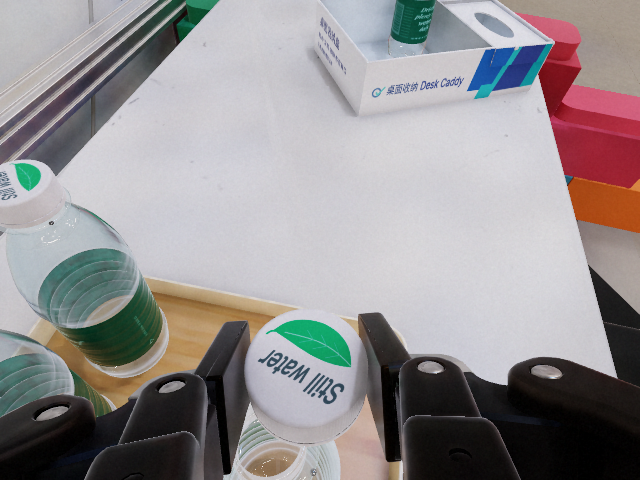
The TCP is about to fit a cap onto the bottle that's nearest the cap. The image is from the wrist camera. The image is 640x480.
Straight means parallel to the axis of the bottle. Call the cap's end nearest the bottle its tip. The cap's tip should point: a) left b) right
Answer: a
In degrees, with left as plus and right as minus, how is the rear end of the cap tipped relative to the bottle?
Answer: +4°
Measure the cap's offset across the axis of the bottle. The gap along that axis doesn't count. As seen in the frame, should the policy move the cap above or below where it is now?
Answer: Below
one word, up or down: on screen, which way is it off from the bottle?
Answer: up
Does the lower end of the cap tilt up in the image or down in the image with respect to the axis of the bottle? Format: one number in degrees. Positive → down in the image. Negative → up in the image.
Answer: 2
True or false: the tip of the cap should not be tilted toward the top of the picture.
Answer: False
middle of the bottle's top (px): (267, 437)
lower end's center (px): (308, 383)
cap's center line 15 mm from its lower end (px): (306, 361)
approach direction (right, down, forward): [-0.07, 0.62, 0.78]
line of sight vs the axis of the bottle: 12°
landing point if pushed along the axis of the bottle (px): (304, 408)
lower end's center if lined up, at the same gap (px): (264, 416)
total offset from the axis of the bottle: 15 mm
